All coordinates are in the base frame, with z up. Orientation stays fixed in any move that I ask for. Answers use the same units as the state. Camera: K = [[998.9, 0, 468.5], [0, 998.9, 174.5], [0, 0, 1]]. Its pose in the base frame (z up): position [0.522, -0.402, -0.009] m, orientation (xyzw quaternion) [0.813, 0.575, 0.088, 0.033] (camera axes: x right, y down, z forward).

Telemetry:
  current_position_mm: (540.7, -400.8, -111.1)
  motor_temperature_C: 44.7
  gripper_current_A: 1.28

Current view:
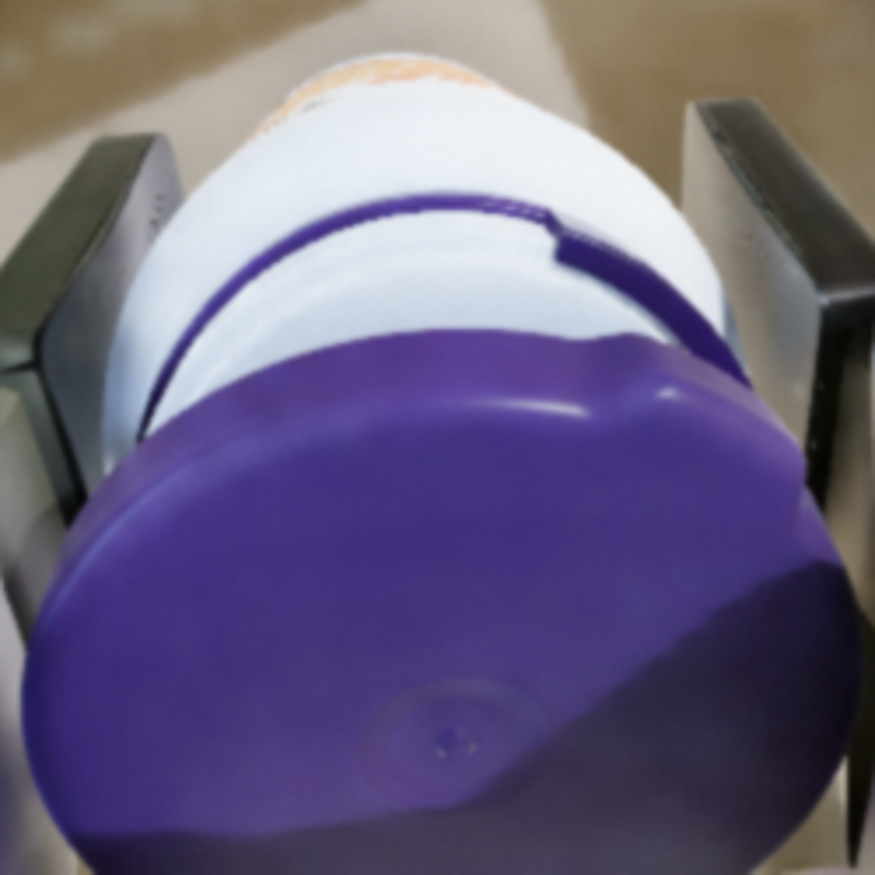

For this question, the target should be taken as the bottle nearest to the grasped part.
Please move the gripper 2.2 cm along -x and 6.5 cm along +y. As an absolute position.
(518.7, -335.8, -111.1)

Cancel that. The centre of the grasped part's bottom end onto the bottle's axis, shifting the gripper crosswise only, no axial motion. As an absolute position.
(540.9, -400.2, -111.1)
